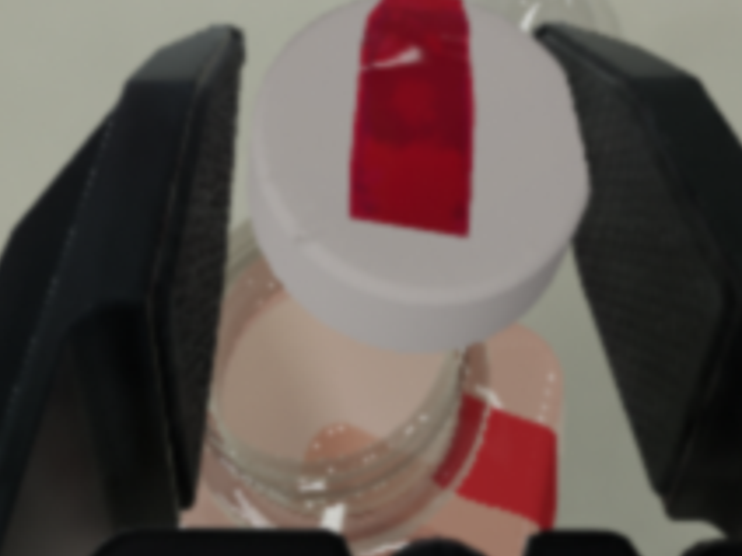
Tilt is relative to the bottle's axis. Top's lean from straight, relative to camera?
14° toward the camera.
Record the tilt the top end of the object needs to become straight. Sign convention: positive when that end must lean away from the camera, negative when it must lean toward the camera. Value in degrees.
14°
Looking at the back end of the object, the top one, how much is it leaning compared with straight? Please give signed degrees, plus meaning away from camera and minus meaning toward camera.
-14°
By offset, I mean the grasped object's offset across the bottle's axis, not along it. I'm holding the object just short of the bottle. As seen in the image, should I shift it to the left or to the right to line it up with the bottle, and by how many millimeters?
To the left, 14.6 mm
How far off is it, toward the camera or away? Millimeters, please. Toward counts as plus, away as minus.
-8.7 mm
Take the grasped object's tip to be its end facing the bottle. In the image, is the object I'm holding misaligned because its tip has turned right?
No
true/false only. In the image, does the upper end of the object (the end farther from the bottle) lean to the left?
false
